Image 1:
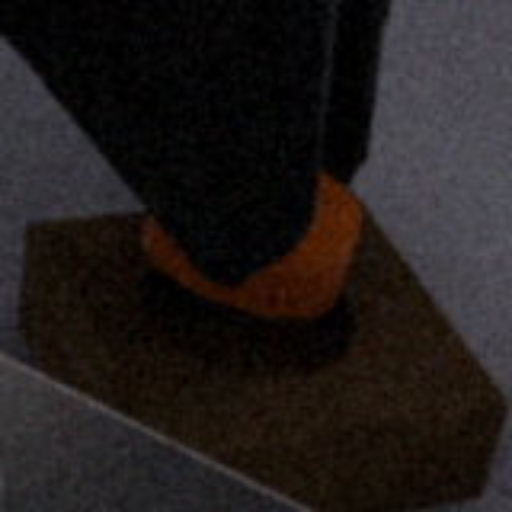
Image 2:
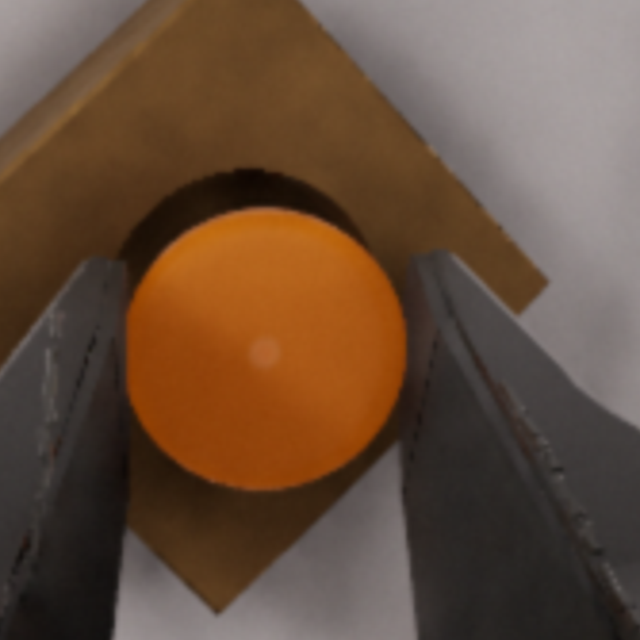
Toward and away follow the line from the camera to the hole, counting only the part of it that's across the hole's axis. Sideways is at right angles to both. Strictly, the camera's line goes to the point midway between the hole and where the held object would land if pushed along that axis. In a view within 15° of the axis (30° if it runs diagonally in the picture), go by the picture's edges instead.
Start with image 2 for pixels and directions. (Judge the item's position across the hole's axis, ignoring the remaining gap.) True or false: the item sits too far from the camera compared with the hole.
True
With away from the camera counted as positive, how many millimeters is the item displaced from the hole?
1 mm
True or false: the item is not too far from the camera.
False
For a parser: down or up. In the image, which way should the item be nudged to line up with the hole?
up
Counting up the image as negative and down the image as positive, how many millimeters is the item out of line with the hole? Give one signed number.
+2 mm
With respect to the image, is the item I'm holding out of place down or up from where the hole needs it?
down
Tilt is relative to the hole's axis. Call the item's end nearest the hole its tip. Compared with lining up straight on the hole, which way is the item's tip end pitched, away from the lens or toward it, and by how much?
Away from the lens, 16°
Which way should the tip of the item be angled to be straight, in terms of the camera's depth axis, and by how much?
Toward the camera, 16°
